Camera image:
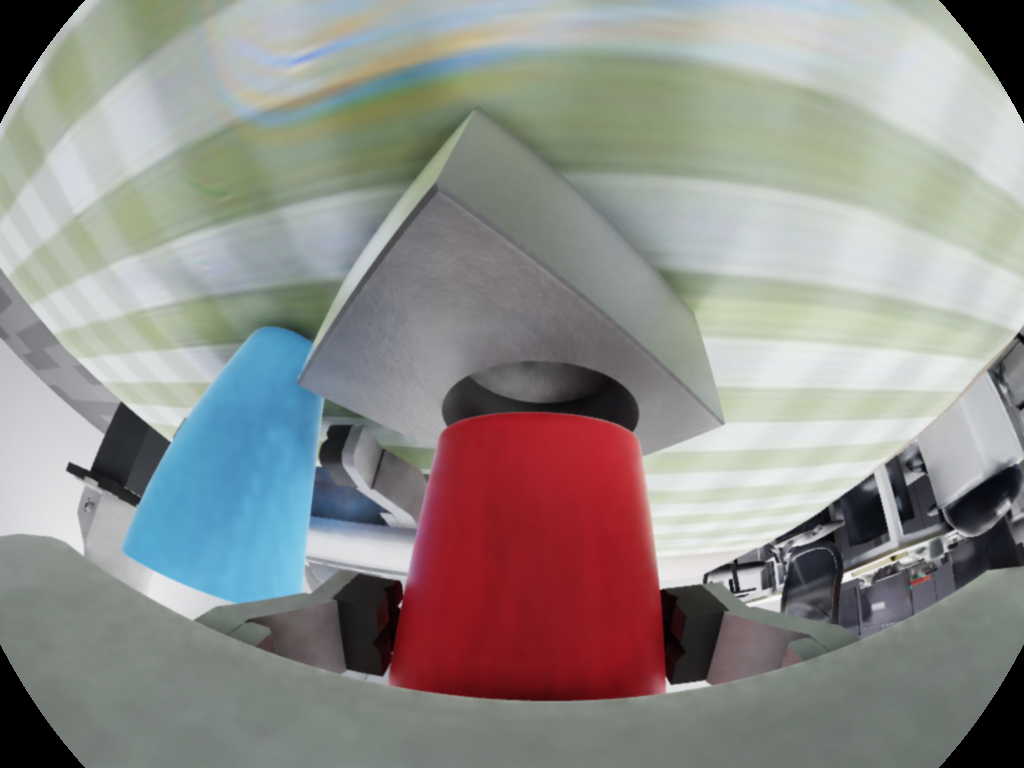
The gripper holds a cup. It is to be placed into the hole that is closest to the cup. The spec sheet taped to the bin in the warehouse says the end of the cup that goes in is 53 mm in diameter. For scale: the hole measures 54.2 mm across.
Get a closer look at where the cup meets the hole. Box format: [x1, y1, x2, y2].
[280, 140, 880, 740]
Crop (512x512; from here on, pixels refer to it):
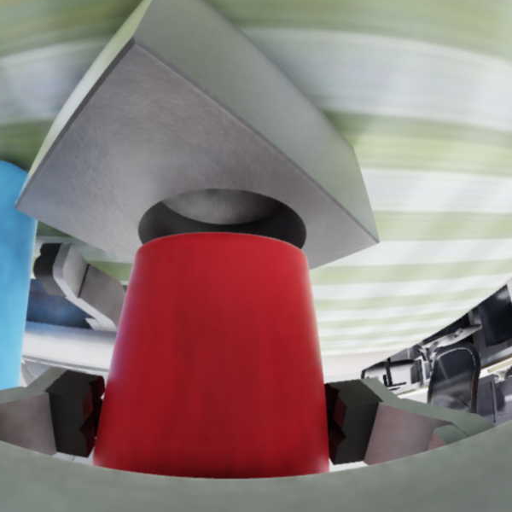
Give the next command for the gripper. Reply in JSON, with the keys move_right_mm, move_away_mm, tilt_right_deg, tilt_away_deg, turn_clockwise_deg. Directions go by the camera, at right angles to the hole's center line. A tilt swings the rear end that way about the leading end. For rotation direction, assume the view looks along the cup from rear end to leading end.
{"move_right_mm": 0.0, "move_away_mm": 10.6, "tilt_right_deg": 0, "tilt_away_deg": -13, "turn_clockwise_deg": 0}
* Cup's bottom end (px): (221, 256)
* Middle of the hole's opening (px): (221, 241)
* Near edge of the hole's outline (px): (223, 188)
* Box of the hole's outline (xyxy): [138, 188, 306, 275]
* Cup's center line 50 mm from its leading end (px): (212, 437)
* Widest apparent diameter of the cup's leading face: 170 px
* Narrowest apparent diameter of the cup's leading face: 44 px
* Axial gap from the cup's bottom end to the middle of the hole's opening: 0.0111 m
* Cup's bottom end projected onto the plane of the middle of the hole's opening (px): (222, 223)
